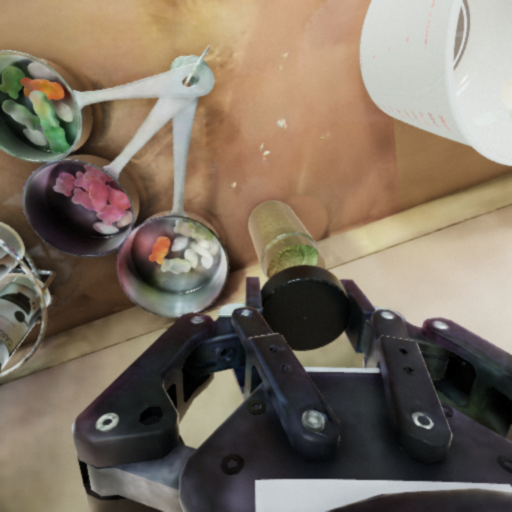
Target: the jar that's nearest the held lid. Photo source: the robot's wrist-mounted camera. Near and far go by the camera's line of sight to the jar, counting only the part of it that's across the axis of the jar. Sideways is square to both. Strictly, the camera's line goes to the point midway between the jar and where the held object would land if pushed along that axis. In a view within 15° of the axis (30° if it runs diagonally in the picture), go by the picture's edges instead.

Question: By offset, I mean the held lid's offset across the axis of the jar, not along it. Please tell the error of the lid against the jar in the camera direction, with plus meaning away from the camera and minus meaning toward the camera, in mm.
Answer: -12.9 mm
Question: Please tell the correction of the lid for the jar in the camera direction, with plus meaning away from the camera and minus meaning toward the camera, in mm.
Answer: +12.9 mm
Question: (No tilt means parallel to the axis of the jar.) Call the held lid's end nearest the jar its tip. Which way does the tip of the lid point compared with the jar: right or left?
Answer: Right
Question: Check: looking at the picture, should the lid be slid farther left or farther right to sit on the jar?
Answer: Farther right
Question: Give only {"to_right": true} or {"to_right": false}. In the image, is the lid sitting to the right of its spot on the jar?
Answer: {"to_right": false}
